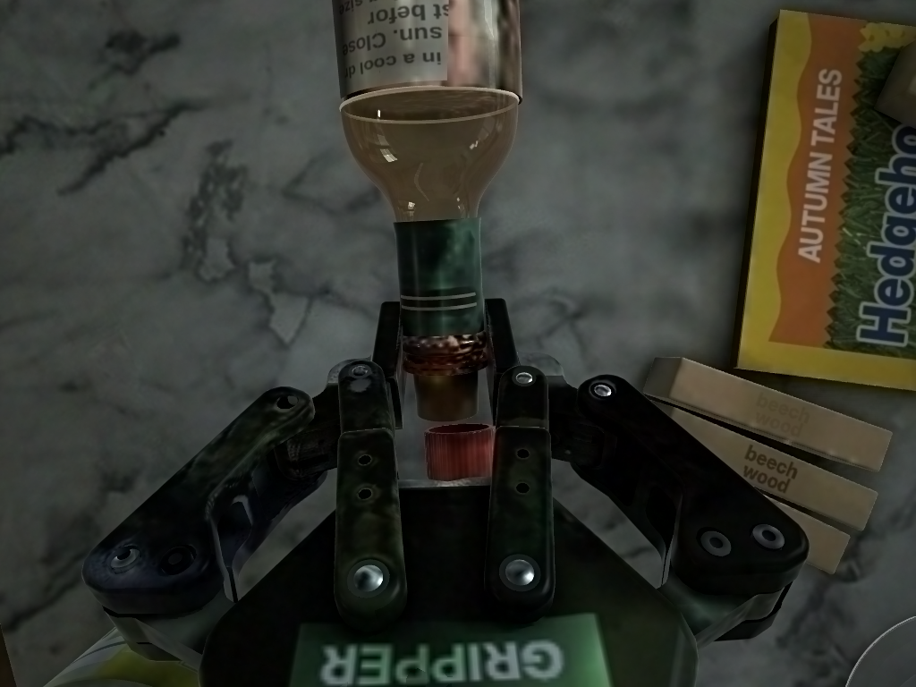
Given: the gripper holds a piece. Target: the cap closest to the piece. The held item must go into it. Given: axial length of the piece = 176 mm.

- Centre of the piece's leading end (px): (447, 412)
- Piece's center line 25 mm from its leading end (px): (443, 333)
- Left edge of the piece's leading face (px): (416, 413)
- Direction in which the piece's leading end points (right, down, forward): [0.05, 0.98, 0.21]
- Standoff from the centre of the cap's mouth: 7.1 mm
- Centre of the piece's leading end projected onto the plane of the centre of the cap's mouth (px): (449, 434)
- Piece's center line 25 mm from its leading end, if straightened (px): (442, 332)
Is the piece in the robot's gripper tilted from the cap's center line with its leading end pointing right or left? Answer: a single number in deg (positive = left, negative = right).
0
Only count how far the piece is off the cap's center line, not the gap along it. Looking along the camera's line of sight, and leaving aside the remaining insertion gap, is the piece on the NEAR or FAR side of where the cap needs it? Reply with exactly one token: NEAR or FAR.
NEAR
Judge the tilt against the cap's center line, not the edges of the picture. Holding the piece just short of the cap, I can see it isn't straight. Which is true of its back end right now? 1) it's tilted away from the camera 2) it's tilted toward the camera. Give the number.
2
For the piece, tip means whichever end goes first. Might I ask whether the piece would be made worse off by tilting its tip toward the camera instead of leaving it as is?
No
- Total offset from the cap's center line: 12.4 mm
